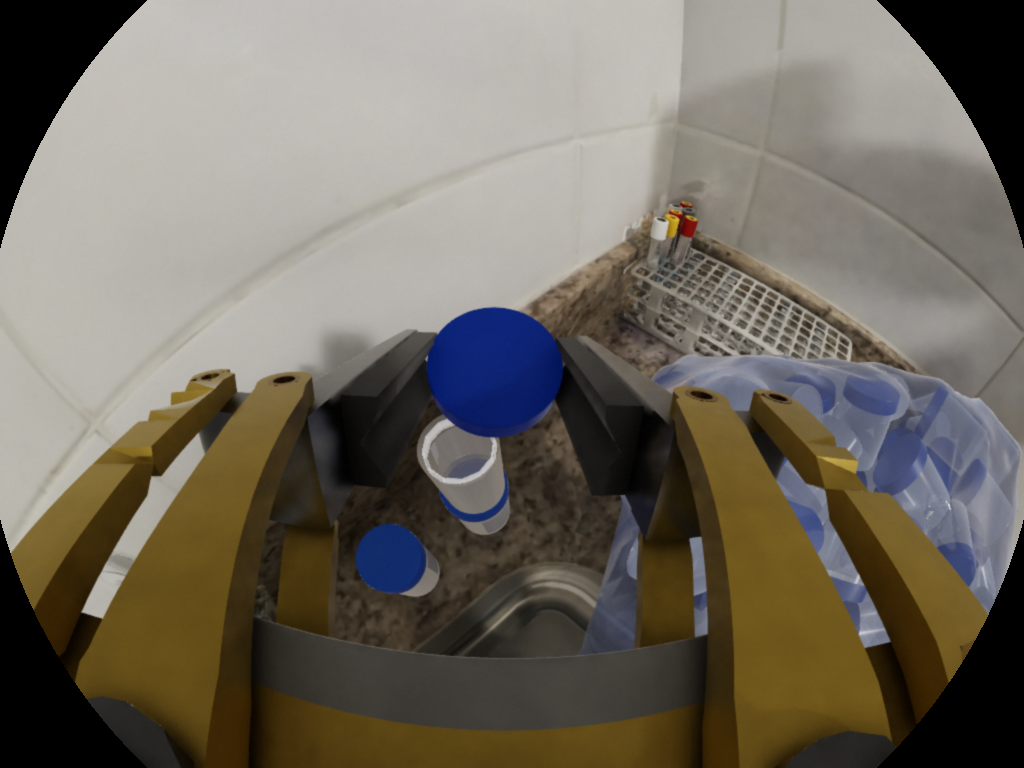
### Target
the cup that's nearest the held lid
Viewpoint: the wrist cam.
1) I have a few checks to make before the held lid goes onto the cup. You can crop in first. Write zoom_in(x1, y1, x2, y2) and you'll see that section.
zoom_in(340, 300, 610, 570)
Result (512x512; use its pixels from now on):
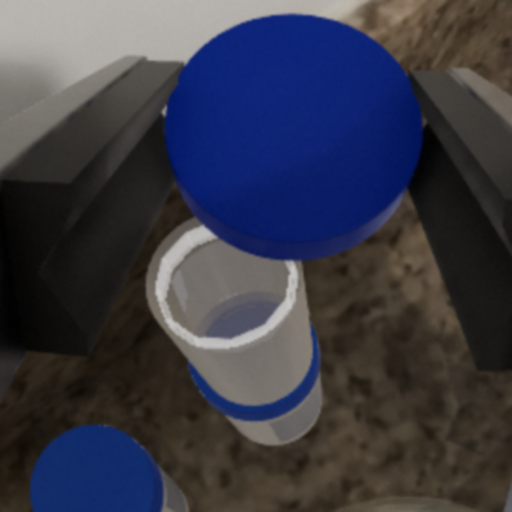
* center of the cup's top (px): [224, 278]
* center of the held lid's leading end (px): [292, 143]
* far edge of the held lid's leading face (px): [262, 45]
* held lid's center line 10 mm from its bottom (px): [294, 117]
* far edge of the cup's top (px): [209, 221]
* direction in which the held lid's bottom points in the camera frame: [-0.07, 0.43, 0.90]
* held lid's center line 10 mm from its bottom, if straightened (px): [286, 107]
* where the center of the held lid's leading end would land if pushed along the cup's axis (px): [321, 301]
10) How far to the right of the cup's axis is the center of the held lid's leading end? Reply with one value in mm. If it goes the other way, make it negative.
23
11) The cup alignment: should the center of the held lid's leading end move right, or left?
left
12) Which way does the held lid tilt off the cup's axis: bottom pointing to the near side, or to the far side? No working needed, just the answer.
far side
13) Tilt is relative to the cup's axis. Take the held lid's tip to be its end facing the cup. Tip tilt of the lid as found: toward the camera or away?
As found, the tip is tilted 15.0° away from the camera.
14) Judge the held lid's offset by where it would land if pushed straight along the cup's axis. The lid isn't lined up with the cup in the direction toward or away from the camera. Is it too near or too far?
Too near
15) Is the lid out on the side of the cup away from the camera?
No
